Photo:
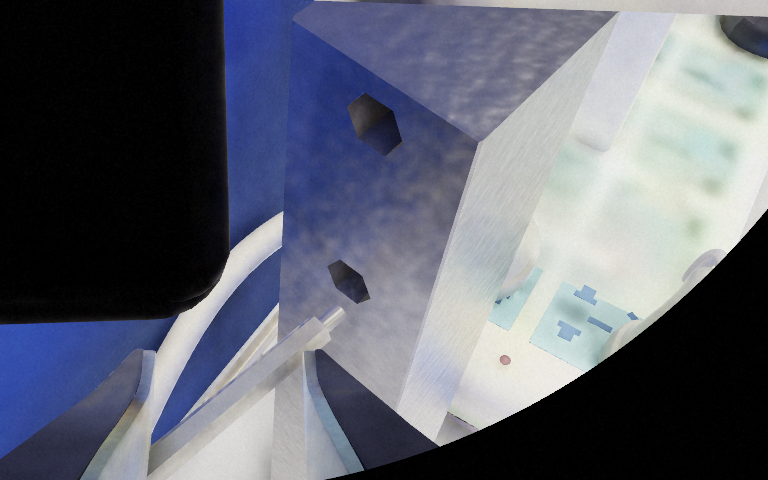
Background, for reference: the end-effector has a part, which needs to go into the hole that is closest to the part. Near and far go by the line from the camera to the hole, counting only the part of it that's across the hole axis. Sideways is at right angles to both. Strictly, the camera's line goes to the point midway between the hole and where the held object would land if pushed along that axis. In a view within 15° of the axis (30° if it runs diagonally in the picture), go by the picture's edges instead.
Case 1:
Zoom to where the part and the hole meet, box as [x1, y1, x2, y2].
[190, 190, 480, 480]
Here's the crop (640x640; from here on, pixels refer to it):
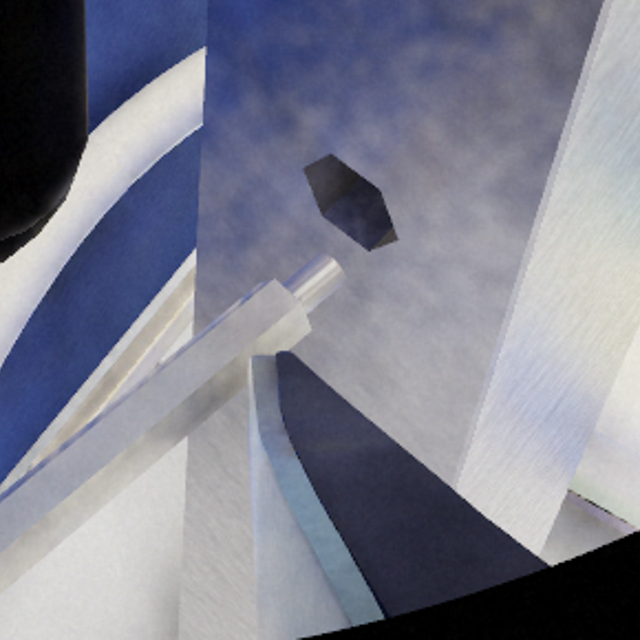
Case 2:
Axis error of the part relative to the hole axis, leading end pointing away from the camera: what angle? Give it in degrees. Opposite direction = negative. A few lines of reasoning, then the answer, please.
Leading end at [333, 266]
30 mm back along its center line: [24, 523]
If it were straight, that would be at [47, 548]
The difference has a component of 1.1 px further from the camera
At about 3.83 px/mm, that's 1.1 / 3.83 = 0.3 mm
Its rear end leans asin(0.3 / 30) = 1° that way, so its leading end points nearer to the camera
=> -1
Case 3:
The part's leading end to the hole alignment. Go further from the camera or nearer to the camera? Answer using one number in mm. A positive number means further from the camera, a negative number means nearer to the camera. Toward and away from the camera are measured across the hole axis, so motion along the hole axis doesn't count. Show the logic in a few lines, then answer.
Leading end at [333, 266], hole at [350, 203]
Gap along the axis ≈ 3.9 mm
Pushed straight in, it lands at [365, 234]
Its miss has a component of 10.7 px further from the camera
Scale that way ≈ 6.04 px/mm
Offset = 10.7 / 6.04 = 1.8 mm
=> -1.8
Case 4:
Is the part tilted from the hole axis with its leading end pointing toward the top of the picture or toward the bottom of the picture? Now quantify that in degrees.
4° down
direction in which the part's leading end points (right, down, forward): [0.67, -0.54, 0.51]
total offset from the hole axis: 3.1 mm
